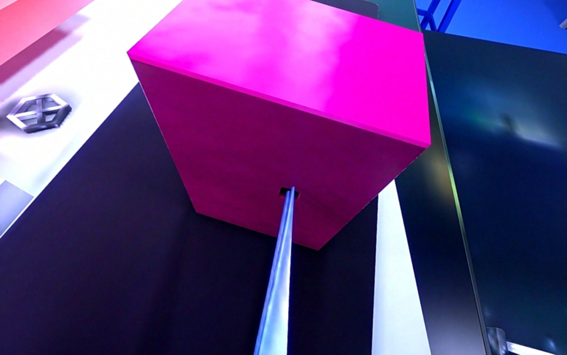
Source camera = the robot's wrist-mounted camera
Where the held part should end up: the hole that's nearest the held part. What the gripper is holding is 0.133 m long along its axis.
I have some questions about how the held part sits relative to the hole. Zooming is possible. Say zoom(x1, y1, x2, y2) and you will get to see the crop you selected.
zoom(220, 130, 370, 280)
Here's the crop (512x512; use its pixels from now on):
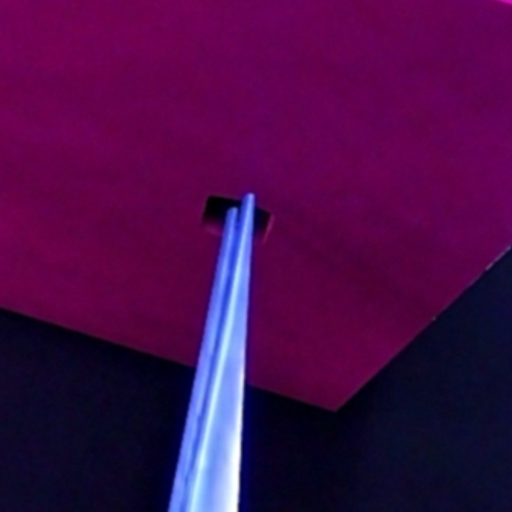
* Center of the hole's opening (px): (236,221)
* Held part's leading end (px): (241,203)
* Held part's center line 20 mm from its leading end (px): (209,457)
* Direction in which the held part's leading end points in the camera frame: [0.13, -0.89, 0.45]
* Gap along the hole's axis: 1.2 mm
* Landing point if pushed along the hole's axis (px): (244,191)
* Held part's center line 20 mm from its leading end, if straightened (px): (171,444)

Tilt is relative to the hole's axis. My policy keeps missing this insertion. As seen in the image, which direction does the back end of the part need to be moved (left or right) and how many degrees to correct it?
Left, 8 degrees

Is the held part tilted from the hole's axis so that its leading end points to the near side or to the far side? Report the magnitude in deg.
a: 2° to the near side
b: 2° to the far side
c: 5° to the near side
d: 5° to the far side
c

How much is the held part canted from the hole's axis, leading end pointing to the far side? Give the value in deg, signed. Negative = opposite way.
-5

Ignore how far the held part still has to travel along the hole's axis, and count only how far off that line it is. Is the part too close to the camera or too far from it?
Too close
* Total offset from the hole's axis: 5.5 mm
